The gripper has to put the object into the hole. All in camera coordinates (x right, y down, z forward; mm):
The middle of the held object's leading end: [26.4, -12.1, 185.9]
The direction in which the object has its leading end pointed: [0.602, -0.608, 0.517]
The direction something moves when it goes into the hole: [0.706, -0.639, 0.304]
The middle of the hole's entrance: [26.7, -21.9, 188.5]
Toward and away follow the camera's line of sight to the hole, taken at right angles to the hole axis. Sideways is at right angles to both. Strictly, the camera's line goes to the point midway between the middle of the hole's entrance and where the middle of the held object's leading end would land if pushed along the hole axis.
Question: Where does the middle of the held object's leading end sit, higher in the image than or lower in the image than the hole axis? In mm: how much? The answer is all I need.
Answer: lower, 7.1 mm
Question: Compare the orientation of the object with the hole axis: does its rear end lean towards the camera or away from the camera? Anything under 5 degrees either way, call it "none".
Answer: towards
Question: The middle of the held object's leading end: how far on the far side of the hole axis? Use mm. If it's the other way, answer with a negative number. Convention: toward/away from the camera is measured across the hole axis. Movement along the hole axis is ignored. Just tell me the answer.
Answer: -0.1
